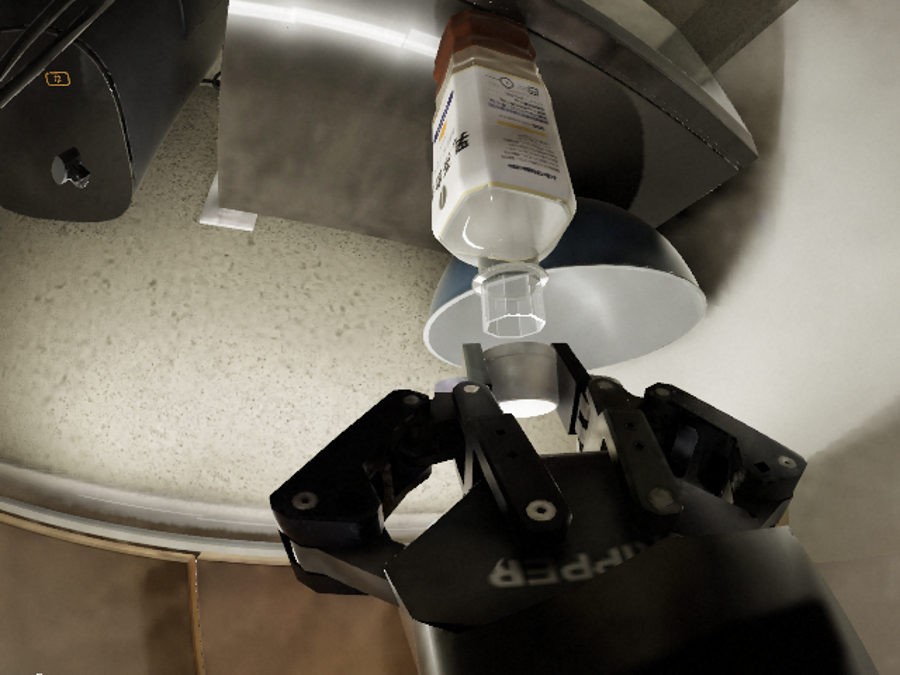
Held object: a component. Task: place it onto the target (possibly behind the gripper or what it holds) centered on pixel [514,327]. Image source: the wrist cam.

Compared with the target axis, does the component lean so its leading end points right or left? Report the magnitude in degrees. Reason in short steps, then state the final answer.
Leading end at (516, 357)
20 mm back along its center line: (520, 405)
If it were straight, that would be at (520, 406)
The difference has a component of 0.3 px right
At about 2.59 px/mm, that's 0.3 / 2.59 = 0.1 mm
Its tail end leans asin(0.1 / 20) = 0° that way
Answer: 0°

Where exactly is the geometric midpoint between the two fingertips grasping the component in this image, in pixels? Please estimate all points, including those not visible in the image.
(513, 364)

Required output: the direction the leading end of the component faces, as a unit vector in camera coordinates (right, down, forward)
[-0.01, -0.91, 0.42]

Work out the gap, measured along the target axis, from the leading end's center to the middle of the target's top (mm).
13.0

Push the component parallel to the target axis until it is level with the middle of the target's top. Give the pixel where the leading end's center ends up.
(514, 327)
